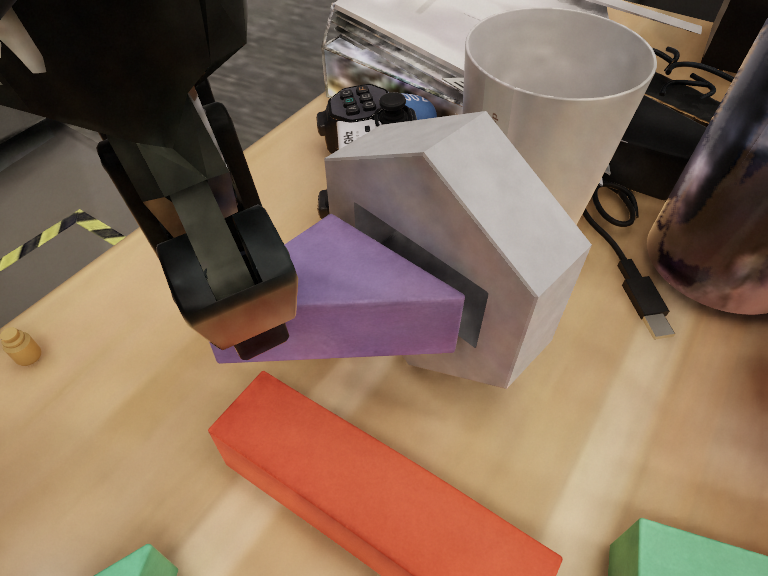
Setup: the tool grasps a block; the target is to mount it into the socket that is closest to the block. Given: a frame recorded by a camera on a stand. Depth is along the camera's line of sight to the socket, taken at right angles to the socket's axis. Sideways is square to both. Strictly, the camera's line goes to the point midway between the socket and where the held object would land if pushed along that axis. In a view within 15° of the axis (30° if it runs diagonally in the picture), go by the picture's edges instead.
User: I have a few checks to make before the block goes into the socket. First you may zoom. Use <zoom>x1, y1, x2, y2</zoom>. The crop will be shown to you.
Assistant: <zoom>220, 100, 600, 480</zoom>
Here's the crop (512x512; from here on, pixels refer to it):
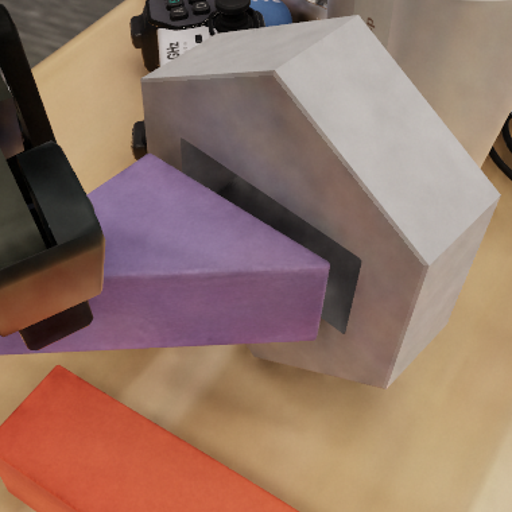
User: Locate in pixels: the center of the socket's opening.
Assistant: (262, 235)
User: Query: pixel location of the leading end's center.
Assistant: (233, 243)
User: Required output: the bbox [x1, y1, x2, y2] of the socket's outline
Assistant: [180, 136, 362, 335]
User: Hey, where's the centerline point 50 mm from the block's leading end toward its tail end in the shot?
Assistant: (125, 336)
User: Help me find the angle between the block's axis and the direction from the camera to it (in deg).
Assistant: 58.4°
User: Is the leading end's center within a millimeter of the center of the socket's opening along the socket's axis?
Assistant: no
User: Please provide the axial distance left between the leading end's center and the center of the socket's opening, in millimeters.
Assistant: 7.7 mm
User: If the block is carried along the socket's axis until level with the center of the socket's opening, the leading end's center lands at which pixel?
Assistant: (248, 231)
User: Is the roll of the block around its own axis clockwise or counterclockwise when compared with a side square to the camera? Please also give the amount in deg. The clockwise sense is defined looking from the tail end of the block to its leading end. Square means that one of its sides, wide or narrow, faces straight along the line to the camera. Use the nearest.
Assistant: counterclockwise, 29.5°
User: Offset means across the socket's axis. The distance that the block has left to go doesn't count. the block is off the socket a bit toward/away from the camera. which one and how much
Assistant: away, 5.0 mm
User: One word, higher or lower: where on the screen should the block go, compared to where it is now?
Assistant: lower
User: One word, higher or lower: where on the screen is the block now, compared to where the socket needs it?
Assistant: higher
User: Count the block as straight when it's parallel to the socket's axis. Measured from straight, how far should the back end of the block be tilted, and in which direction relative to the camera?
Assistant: 3.0°, away from the camera
